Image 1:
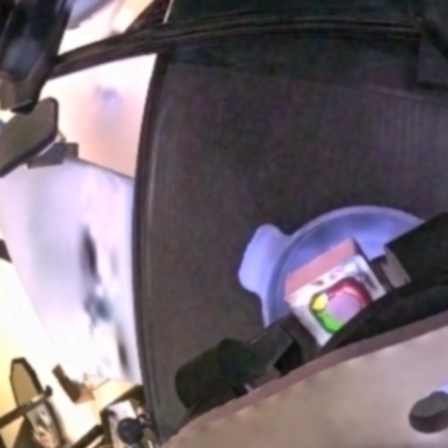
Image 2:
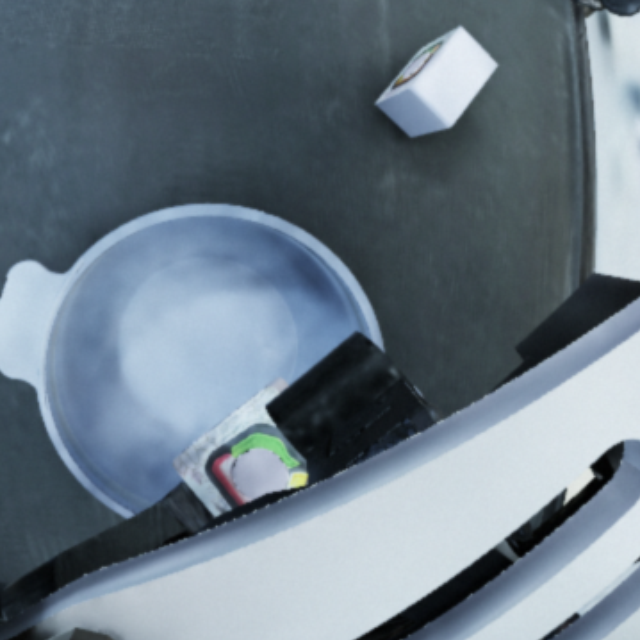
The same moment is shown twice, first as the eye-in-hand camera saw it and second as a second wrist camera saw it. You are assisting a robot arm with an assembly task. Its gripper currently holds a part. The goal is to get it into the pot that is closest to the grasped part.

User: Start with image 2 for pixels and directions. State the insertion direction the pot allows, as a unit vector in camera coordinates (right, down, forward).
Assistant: [-0.20, -0.13, 0.97]

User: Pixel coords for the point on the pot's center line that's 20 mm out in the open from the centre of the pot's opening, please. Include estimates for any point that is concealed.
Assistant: [216, 414]

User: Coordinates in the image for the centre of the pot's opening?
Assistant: [213, 390]

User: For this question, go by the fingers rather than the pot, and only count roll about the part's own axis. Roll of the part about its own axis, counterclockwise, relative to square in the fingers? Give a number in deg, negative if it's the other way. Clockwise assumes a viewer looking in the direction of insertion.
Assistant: 1

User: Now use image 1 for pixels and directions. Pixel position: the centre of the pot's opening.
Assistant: [367, 319]

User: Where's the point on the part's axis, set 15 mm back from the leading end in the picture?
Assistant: [341, 299]

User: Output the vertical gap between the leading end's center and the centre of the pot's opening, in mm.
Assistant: 11.1 mm

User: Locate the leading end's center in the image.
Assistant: [338, 284]

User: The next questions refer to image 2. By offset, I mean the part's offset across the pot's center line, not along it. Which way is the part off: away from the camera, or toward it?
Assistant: away

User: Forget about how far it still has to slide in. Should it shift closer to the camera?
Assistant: Yes

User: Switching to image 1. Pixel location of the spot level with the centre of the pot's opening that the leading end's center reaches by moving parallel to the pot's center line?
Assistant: [341, 280]

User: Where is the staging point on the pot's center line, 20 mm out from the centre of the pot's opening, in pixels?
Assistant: [365, 332]

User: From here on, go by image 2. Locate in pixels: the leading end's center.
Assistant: [270, 454]

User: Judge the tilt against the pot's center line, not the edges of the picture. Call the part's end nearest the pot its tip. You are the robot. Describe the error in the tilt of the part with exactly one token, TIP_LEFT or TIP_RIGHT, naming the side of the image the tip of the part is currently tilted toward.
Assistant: TIP_RIGHT

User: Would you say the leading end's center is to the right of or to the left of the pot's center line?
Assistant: Right

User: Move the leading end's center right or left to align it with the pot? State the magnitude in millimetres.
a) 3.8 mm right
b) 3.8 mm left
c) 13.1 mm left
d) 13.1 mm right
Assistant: c

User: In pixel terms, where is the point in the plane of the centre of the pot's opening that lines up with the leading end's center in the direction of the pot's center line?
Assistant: [265, 439]

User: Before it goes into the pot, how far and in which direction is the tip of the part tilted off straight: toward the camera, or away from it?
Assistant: 16° away from the camera

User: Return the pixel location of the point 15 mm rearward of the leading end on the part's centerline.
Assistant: [263, 467]

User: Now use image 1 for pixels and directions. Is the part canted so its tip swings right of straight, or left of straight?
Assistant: Left

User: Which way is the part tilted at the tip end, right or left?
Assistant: Left

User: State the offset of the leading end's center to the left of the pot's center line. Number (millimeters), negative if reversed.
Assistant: 20.5

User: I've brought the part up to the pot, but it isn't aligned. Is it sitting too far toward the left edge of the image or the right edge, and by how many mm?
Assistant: The left edge, 20.5 mm
